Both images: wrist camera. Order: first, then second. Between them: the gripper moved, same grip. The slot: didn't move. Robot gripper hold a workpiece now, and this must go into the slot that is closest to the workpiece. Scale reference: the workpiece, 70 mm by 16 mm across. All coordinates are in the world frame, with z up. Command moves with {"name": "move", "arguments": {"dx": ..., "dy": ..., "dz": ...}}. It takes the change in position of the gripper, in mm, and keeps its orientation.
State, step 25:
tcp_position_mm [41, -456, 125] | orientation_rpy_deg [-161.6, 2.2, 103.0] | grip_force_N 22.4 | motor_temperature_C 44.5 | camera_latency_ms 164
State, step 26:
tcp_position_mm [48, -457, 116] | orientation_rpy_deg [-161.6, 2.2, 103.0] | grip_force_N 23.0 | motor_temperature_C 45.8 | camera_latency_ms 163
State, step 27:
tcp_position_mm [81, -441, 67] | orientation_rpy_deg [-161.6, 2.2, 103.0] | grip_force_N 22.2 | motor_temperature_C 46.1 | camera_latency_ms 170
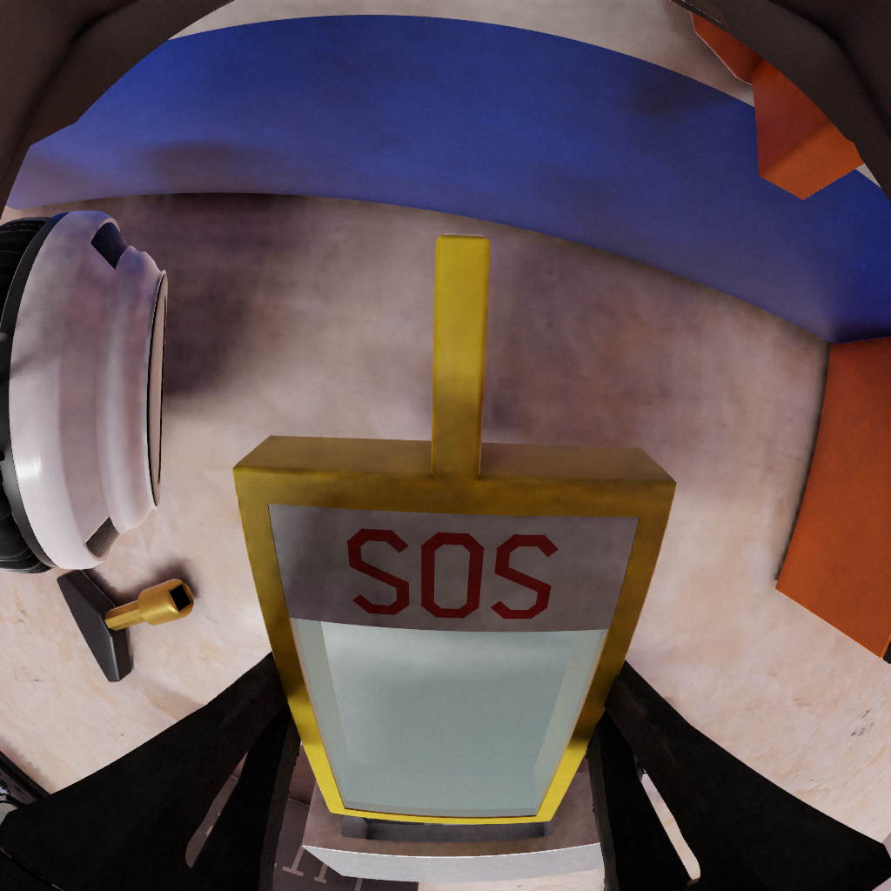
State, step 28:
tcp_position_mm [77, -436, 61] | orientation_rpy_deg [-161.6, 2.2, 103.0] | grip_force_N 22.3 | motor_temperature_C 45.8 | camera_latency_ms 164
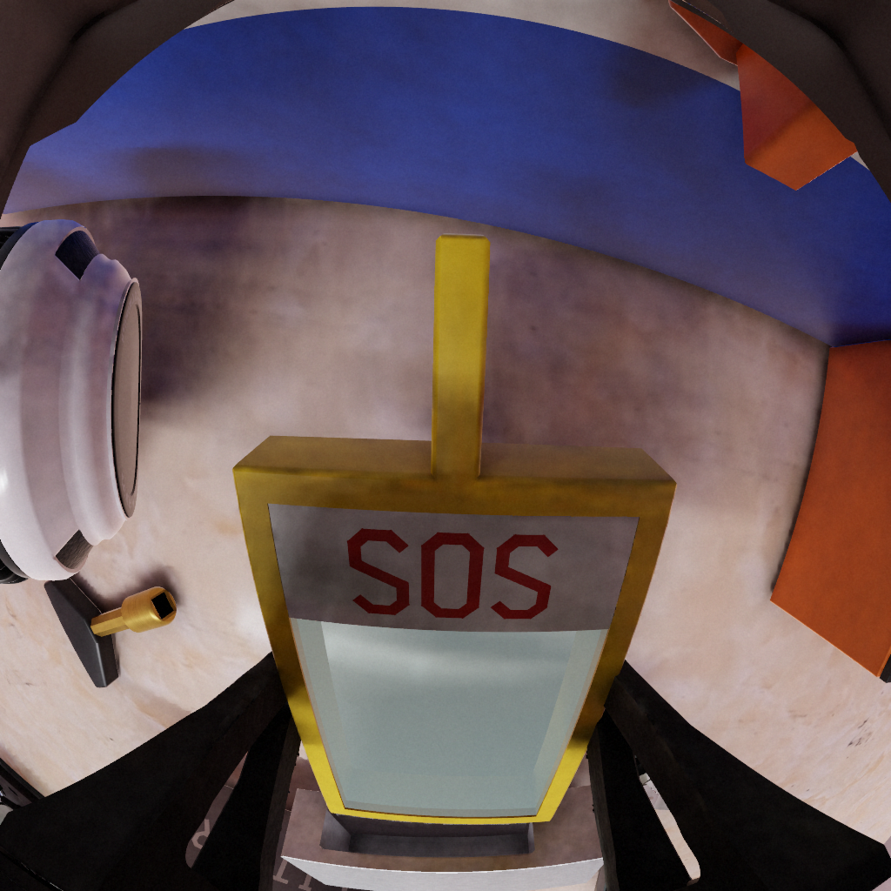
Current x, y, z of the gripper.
[77, -436, 61]
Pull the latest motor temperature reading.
45.8 C
